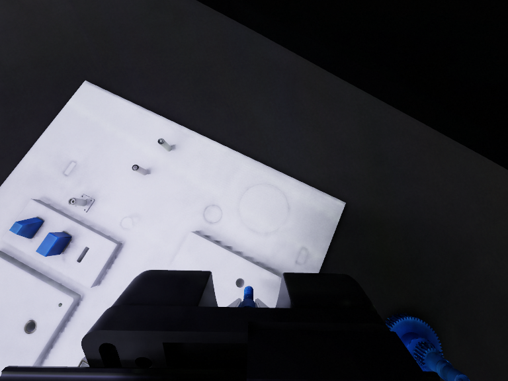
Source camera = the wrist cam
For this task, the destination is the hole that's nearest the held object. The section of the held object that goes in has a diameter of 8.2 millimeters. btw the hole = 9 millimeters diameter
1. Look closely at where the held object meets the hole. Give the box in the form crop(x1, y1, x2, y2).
crop(200, 270, 300, 370)
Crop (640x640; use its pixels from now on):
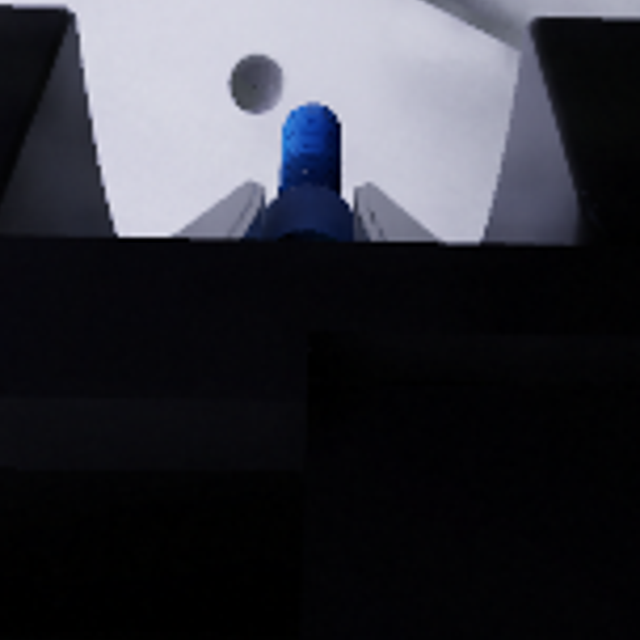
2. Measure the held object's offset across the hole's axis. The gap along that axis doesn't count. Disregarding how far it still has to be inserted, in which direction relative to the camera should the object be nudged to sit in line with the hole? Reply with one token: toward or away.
away
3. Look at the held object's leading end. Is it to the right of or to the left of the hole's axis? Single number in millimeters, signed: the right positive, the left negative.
8.8
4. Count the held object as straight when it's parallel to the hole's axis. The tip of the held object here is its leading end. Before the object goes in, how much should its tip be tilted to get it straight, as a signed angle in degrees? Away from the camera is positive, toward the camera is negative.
+16°
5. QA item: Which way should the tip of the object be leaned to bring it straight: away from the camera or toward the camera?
The tip should be leaned 16° away from the camera.
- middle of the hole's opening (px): (257, 84)
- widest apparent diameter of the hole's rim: 59 px
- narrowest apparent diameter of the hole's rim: 54 px
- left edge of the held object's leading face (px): (282, 125)
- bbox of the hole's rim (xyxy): [229, 54, 284, 113]
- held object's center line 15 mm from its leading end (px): (308, 202)
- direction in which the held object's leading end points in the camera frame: [0.00, -0.07, 1.00]
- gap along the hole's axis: 33.0 mm
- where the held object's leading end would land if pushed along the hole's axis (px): (312, 59)
